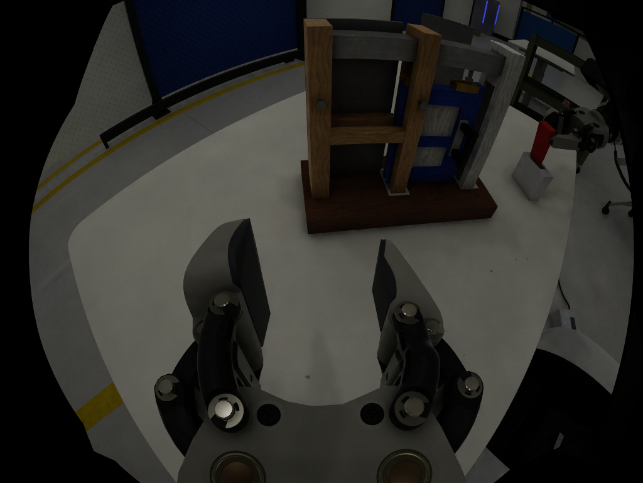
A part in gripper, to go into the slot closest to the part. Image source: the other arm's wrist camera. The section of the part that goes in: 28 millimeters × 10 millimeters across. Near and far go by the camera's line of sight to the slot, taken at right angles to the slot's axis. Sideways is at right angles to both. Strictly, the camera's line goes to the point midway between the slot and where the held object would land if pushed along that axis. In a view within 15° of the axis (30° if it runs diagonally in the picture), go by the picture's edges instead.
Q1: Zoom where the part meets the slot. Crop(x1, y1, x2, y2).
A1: crop(490, 110, 590, 210)
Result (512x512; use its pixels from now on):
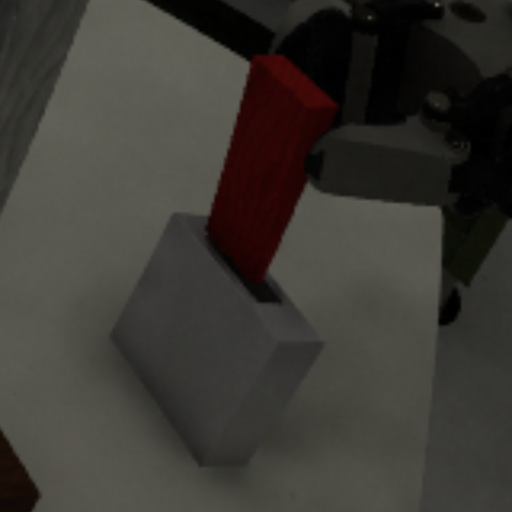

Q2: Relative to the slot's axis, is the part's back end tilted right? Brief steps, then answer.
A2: Lower end at (232, 256)
50 mm back along its center line: (279, 129)
If it were straight, that would be at (298, 132)
The difference has a component of 18.4 px left
At about 3.24 px/mm, that's 18.4 / 3.24 = 5.7 mm
Its back end leans asin(5.7 / 50) = 7° that way, so its lower end points right
=> no

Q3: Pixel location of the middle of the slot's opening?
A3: (243, 269)

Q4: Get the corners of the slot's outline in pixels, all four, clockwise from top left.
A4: (202, 235), (230, 238), (284, 304), (257, 302)

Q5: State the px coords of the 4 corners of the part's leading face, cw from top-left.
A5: (202, 230), (214, 229), (262, 284), (251, 285)

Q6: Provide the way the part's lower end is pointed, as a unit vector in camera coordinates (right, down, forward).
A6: [0.17, 0.58, 0.79]

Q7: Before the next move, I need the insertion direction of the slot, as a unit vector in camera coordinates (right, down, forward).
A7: [0.00, 0.59, 0.81]

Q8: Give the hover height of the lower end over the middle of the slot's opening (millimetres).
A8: 0.9 mm

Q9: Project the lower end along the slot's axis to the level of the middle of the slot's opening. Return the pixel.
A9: (231, 258)
